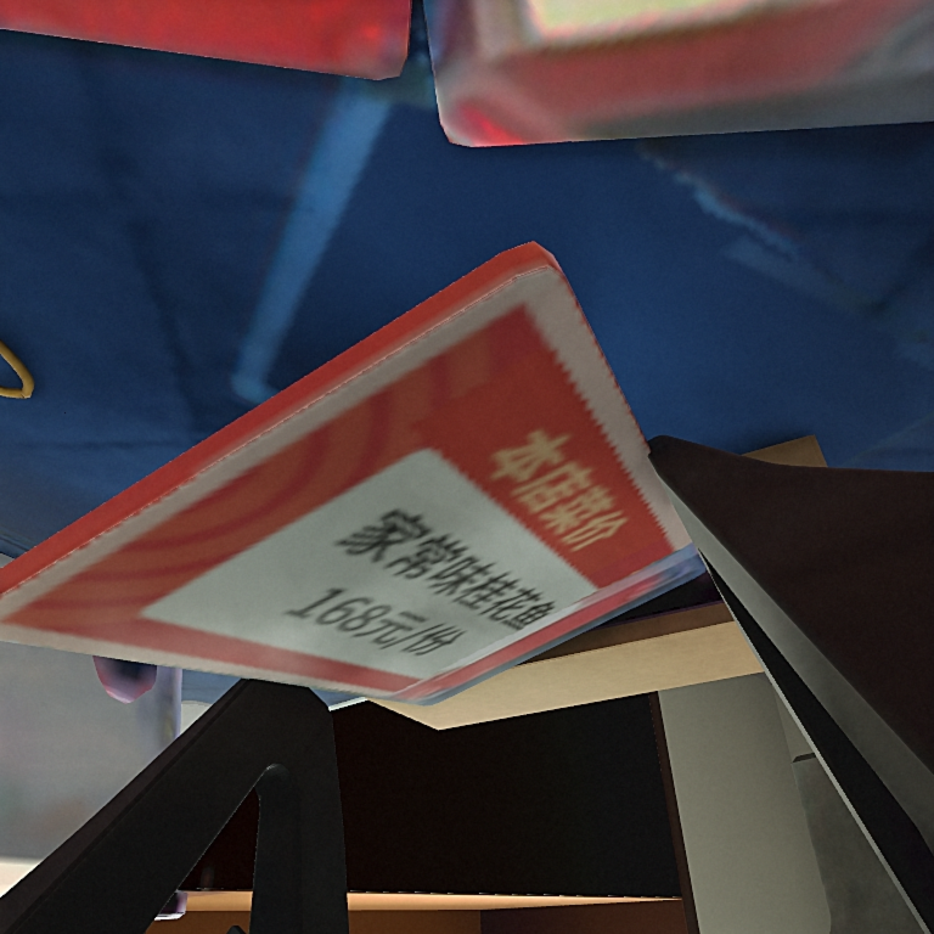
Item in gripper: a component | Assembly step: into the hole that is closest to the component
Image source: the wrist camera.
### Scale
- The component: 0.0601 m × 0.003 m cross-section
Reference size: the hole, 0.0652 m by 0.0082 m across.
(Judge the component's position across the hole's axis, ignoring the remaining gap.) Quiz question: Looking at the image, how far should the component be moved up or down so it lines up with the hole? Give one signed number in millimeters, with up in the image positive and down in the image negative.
+5.1 mm
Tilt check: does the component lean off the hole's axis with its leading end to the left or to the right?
left
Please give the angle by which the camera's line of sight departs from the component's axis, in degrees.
19°
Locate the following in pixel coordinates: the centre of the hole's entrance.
(558, 614)
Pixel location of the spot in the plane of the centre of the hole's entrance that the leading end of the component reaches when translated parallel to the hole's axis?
(564, 639)
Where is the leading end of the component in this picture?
(560, 635)
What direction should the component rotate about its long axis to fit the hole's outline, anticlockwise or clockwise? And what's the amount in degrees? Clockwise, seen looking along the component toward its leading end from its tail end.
clockwise, 14°
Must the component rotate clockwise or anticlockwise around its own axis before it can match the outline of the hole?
clockwise
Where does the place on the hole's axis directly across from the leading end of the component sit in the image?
(554, 610)
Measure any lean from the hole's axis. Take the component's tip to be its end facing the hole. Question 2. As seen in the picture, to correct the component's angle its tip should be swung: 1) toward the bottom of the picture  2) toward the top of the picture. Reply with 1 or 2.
1
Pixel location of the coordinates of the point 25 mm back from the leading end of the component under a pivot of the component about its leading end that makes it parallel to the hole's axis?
(508, 588)
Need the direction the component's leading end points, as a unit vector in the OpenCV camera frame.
[0.41, 0.36, 0.84]
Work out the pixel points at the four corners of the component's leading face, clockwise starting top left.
(428, 691), (698, 558), (706, 572), (433, 706)
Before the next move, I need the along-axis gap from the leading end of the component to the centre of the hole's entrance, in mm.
2.5 mm
